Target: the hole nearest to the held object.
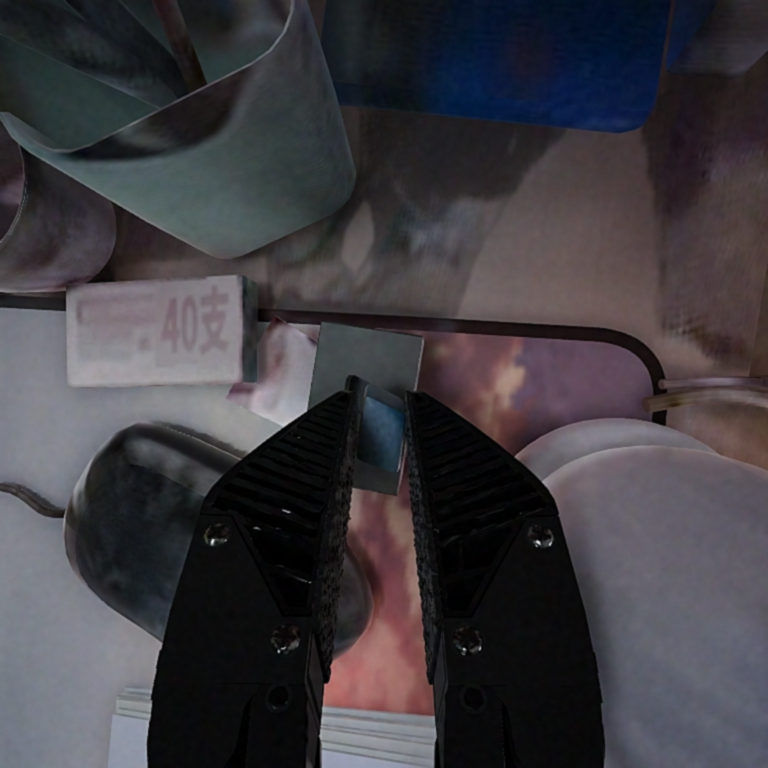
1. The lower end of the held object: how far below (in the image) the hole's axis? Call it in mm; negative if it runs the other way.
-0.3
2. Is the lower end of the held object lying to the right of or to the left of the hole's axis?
Right
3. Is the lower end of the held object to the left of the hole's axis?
No
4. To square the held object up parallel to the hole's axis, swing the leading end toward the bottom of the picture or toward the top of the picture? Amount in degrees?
Down, 13 degrees
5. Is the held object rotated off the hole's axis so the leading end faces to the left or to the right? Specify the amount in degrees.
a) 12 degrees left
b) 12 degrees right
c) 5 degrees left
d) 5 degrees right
c
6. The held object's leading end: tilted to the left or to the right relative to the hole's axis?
Left
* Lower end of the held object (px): [382, 418]
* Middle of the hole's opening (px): [365, 415]
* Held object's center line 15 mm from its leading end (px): [381, 435]
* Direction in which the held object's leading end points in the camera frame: [0.01, -0.23, 0.97]
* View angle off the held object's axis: 17 degrees
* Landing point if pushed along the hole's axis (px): [387, 415]
